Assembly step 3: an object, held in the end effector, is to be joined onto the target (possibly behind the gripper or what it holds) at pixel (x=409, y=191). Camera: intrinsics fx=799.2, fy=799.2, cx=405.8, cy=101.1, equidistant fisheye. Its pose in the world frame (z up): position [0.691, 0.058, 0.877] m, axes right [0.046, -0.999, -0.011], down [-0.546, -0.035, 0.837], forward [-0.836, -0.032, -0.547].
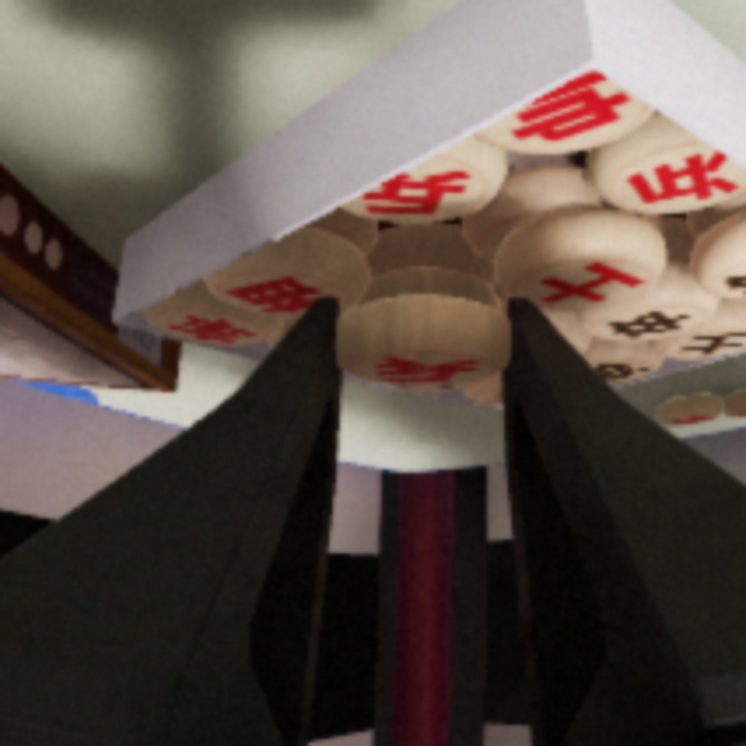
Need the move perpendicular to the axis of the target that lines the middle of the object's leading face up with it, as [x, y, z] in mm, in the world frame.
[14.5, 2.8, 0.0]
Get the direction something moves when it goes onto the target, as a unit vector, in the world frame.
[0.00, 0.00, -1.00]
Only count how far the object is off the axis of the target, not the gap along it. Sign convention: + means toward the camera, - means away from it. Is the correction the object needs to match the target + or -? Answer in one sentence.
The correction is +.
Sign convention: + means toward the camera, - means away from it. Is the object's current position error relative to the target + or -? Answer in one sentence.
The error is -.
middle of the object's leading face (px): (423,317)
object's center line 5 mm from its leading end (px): (422,350)
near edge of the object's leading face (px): (423,290)
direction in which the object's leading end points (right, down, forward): [0.01, -0.85, 0.53]
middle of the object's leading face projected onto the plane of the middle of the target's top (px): (423,234)
